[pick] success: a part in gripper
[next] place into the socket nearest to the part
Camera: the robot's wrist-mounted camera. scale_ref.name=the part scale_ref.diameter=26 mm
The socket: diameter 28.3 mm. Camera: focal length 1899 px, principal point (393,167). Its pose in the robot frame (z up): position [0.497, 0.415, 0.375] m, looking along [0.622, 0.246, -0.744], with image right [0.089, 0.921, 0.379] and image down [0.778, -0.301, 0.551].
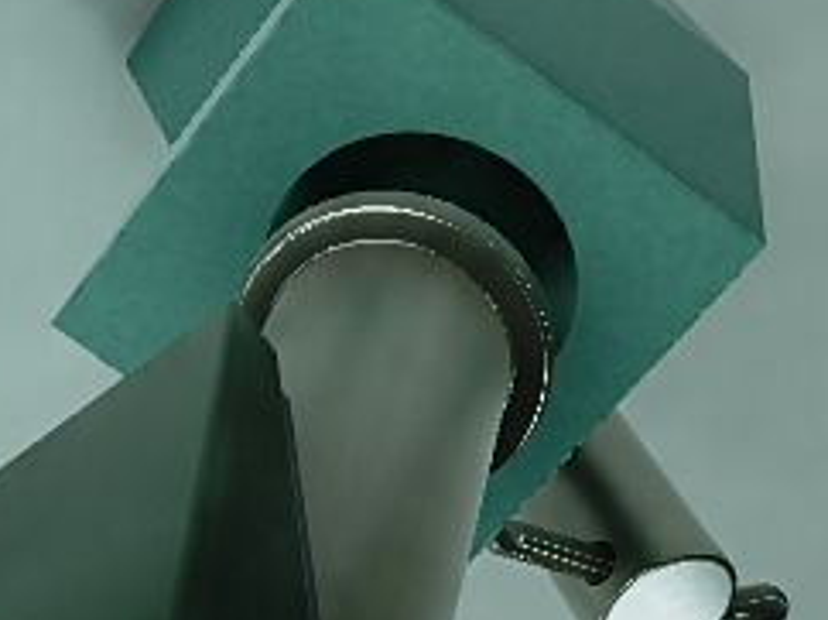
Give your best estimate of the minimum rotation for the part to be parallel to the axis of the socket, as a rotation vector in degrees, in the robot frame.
[-1, 1, 0]
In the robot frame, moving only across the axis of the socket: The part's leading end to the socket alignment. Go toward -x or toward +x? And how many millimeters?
2 mm +x
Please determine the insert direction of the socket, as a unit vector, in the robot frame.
[0.30, 0.46, -0.83]
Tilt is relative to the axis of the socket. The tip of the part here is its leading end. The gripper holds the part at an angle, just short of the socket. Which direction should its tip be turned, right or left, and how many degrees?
Left, 1.7 degrees
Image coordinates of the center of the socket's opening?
(418,280)
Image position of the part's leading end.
(394,338)
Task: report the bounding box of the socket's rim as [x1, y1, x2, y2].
[263, 132, 577, 419]
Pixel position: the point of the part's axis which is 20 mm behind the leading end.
(349,459)
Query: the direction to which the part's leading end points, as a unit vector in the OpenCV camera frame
[0.16, -0.35, 0.92]
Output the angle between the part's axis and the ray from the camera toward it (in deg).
27.1
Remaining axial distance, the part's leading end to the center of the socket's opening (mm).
17 mm
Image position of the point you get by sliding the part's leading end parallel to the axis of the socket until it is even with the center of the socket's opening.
(420,253)
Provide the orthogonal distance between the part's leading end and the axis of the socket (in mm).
3
